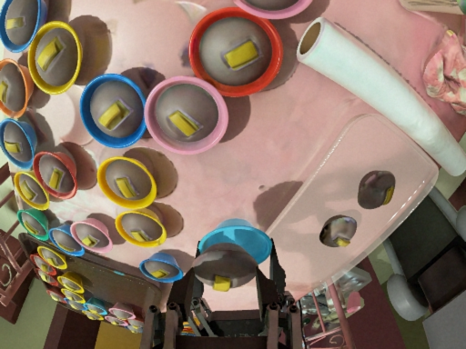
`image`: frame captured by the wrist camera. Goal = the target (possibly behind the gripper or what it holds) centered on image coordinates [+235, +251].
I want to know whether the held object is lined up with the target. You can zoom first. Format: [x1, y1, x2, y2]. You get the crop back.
[140, 170, 300, 330]
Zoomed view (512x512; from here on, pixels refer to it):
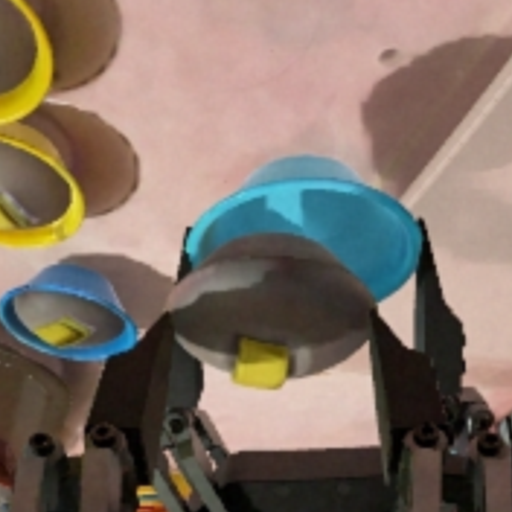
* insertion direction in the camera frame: [-0.03, -0.57, 0.82]
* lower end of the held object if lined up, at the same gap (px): (306, 278)
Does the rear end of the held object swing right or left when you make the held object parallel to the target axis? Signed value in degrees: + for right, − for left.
+0.9
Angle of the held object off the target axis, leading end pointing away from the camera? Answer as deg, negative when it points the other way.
+1.3
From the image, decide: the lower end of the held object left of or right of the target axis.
left
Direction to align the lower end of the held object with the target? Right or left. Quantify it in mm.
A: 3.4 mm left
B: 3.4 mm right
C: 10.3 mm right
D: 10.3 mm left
C
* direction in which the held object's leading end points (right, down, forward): [-0.01, -0.55, 0.83]
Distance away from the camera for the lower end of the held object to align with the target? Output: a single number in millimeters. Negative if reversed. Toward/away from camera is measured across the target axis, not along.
+4.8
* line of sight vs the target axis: 54.5 degrees
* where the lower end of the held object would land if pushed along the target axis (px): (273, 252)
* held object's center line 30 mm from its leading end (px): (272, 354)
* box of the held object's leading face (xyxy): [205, 228, 340, 307]
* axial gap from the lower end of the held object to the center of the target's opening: 7.3 mm
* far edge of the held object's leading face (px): (275, 307)
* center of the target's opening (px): (306, 260)
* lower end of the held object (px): (273, 271)
